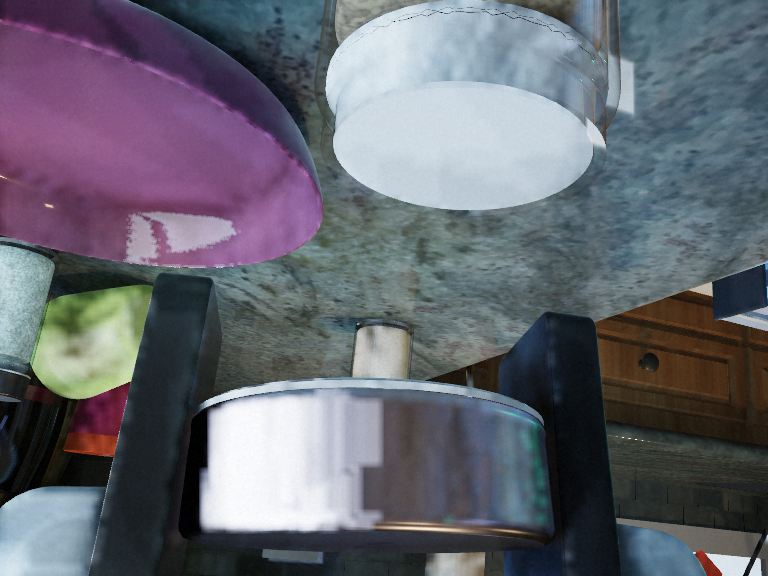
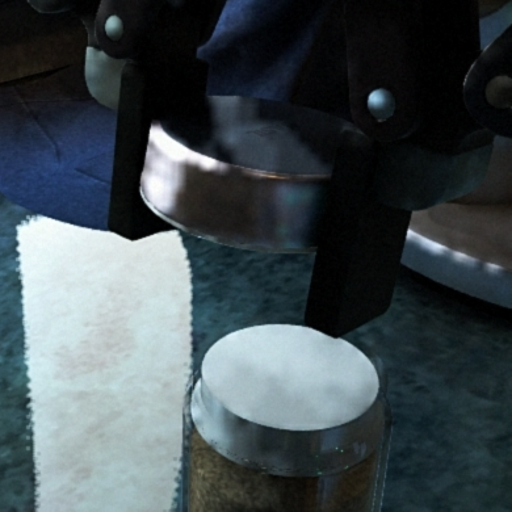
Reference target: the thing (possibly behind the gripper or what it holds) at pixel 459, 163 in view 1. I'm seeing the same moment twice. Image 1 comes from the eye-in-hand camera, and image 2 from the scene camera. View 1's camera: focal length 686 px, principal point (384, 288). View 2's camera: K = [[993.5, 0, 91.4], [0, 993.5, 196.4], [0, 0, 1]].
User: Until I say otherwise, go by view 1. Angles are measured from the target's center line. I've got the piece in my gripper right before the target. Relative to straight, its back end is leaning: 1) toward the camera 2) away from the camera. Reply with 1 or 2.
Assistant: 1
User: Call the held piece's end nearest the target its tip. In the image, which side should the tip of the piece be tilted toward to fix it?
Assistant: Right
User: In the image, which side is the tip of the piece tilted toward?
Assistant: Left
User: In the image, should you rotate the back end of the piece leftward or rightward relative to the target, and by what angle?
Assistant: Leftward, 5°
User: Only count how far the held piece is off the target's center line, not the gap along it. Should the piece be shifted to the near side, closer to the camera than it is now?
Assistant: Yes
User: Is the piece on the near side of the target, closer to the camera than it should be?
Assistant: No
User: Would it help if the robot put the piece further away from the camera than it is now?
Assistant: No
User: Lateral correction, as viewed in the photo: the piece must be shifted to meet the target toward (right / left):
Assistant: Right
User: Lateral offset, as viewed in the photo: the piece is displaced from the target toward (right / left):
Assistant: Left
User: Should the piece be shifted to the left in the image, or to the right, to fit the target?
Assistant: It should be shifted to the right.
